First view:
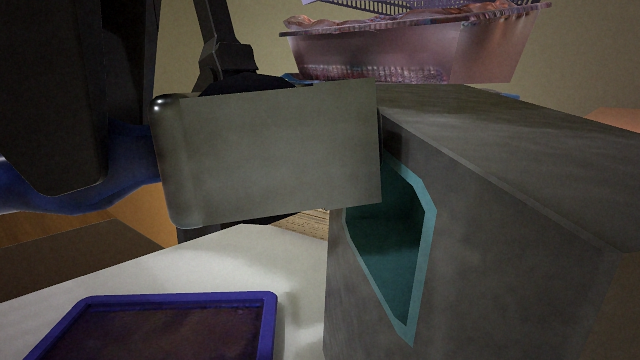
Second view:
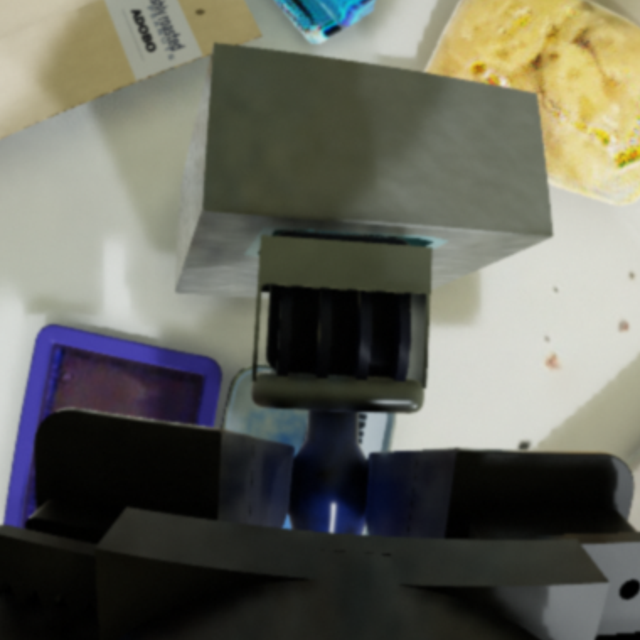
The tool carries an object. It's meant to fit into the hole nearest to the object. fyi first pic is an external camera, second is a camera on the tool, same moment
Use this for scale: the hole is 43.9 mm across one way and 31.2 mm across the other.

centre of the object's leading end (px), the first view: [362, 129]
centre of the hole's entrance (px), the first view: [374, 217]
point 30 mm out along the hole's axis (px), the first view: [248, 228]
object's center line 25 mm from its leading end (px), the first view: [255, 141]
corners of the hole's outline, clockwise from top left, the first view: [351, 130], [427, 199], [404, 335], [344, 227]
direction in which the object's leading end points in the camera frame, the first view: [0.98, -0.13, 0.15]
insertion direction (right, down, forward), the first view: [0.97, -0.06, 0.22]
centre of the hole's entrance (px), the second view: [342, 248]
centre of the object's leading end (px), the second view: [342, 236]
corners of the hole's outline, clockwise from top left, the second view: [277, 227], [438, 239], [395, 264], [255, 255]
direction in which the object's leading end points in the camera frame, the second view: [0.05, -0.98, 0.17]
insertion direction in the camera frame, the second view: [-0.01, -0.97, 0.26]
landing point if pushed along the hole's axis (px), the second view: [342, 227]
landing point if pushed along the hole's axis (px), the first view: [372, 129]
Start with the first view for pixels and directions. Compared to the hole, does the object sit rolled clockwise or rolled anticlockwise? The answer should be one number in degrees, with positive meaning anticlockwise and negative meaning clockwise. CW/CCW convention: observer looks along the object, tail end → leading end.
+10
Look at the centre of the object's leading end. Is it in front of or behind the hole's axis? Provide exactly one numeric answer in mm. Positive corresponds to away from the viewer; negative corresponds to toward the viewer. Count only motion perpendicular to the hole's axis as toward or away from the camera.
-2.0
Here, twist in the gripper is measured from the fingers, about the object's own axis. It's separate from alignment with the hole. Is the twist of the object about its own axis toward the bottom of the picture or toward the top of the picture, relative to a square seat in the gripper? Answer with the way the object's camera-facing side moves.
down
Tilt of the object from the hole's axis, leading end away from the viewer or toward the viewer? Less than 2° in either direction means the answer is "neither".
toward
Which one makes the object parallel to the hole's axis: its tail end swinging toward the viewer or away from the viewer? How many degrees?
4° toward
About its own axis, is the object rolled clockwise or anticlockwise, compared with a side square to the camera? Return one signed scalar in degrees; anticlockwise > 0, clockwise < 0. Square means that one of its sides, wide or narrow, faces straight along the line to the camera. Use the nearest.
-8
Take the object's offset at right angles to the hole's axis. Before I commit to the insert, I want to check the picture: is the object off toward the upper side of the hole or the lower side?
It's off toward the upper side in the picture.
